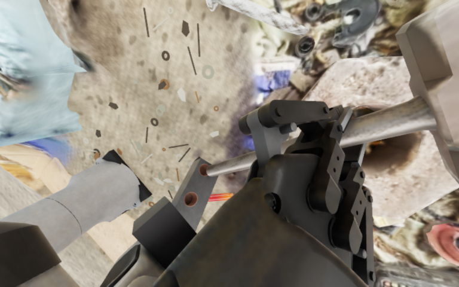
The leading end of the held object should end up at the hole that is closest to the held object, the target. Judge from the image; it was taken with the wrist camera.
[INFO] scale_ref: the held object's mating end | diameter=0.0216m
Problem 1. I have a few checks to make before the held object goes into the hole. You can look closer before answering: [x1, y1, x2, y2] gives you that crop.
[170, 120, 270, 220]
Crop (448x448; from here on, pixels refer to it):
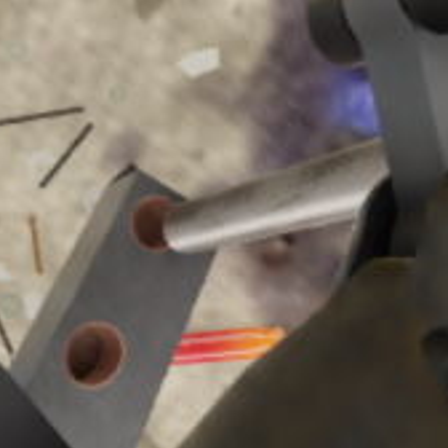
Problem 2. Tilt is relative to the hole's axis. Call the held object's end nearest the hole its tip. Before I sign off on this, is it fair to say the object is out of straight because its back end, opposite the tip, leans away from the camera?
Yes
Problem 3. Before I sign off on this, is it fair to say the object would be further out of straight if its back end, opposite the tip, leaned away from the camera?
Yes
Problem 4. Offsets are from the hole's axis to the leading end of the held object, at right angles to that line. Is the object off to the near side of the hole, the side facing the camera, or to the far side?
far
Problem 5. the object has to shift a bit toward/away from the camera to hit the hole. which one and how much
toward, 4.1 mm
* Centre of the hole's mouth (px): (156,223)
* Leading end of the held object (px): (182,228)
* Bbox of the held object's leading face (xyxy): [161, 203, 202, 253]
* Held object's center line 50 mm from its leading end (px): (257,208)
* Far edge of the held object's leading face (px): (201,222)
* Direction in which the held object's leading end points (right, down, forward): [-0.65, 0.29, 0.70]
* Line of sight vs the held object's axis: 34.8 degrees
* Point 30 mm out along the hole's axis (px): (186,213)
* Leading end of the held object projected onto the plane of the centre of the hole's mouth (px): (168,232)
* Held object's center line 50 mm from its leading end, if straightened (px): (242,211)
